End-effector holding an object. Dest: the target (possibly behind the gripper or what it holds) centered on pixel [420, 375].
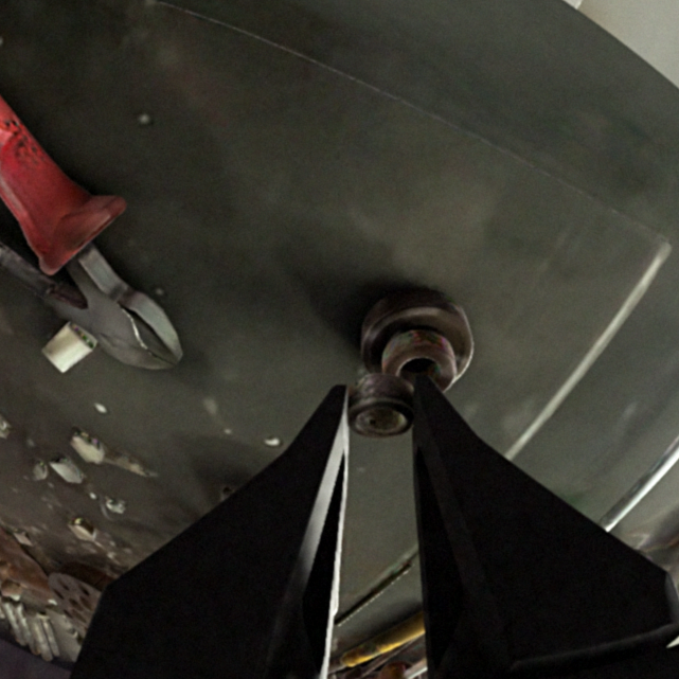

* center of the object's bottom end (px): (380,391)
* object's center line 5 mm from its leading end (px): (380,408)
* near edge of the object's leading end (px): (377,370)
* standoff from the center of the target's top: 9.4 mm
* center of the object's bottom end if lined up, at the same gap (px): (423,399)
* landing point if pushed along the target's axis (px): (379,367)
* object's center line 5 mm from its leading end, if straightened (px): (380,406)
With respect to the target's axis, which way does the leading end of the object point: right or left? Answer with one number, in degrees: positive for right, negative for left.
2
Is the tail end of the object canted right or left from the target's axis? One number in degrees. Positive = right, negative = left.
-2
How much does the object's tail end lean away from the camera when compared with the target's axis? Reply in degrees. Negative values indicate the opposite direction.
11
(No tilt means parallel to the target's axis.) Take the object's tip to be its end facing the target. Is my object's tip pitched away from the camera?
No.
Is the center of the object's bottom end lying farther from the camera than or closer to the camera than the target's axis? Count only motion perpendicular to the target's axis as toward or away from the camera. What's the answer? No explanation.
closer
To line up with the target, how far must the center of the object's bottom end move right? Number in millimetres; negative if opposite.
10.0
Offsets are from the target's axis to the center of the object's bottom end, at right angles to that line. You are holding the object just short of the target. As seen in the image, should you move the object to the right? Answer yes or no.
Yes
